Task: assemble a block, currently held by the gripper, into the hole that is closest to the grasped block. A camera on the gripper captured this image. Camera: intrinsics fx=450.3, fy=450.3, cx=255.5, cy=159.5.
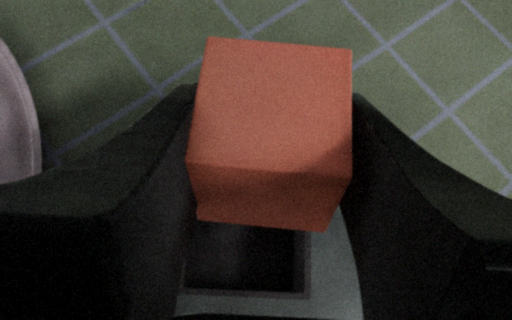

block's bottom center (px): [266, 170]
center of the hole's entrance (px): [244, 227]
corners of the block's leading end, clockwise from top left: [214, 114], [328, 125], [325, 233], [197, 220]
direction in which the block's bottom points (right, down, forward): [-0.03, 0.47, 0.88]
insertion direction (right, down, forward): [-0.08, 0.32, 0.94]
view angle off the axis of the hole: 11 degrees
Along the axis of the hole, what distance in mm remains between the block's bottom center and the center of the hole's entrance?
Hard to tell when looking along the axis: roughly 5 to 20 mm. A side view would help.
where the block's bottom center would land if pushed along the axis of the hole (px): [264, 178]
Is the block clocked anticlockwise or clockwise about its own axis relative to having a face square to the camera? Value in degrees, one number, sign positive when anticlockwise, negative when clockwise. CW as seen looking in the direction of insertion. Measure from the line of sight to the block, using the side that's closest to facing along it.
1
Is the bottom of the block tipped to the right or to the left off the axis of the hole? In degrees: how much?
right, 3 degrees
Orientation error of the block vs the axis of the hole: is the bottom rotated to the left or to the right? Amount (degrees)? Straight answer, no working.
right, 3 degrees
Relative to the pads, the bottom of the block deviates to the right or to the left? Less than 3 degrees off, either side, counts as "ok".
ok
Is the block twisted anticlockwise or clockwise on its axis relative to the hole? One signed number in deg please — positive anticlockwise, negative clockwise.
-4
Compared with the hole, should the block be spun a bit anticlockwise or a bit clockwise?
anticlockwise
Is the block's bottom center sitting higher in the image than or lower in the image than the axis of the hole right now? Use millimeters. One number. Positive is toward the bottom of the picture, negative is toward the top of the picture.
-15.5
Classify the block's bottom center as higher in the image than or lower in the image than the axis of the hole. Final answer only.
higher
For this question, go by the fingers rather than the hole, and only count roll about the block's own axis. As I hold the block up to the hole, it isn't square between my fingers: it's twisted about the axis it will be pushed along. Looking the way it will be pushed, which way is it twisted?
Clockwise
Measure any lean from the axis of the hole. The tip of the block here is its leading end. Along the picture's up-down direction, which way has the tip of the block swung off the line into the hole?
Downward
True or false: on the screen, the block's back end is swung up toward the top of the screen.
True
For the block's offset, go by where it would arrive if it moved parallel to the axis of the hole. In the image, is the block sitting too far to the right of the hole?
Yes
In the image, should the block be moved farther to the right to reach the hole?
No
